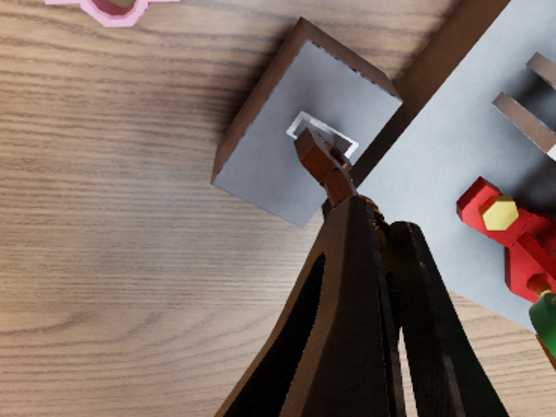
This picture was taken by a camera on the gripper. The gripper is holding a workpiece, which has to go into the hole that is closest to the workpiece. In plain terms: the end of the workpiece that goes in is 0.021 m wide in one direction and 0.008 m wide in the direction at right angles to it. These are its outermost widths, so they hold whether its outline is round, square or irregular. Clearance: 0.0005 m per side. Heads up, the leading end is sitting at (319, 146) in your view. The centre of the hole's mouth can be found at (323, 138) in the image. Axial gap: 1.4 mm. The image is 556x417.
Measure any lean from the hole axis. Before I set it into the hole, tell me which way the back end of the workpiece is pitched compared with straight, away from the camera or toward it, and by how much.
Toward the camera by 6°

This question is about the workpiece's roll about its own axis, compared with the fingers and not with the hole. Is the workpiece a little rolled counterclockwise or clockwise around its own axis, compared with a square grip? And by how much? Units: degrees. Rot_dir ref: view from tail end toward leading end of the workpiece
Clockwise, 15°

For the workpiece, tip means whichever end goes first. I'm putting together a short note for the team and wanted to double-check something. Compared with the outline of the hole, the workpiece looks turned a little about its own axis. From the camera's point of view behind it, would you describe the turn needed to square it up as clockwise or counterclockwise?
Counterclockwise

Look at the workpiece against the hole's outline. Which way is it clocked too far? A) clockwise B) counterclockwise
A

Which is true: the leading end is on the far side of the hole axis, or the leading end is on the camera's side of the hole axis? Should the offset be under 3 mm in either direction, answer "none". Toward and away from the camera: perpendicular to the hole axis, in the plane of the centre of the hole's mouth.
none

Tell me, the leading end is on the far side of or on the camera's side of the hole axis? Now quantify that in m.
Far side, 0.0022 m

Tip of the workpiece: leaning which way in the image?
Left

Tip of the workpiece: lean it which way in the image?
Right
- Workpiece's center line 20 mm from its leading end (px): (329, 166)
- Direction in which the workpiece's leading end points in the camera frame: [-0.21, -0.39, 0.90]
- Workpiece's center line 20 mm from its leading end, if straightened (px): (324, 173)
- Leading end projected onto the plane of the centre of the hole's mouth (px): (318, 144)
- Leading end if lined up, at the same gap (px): (323, 140)
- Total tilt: 8°
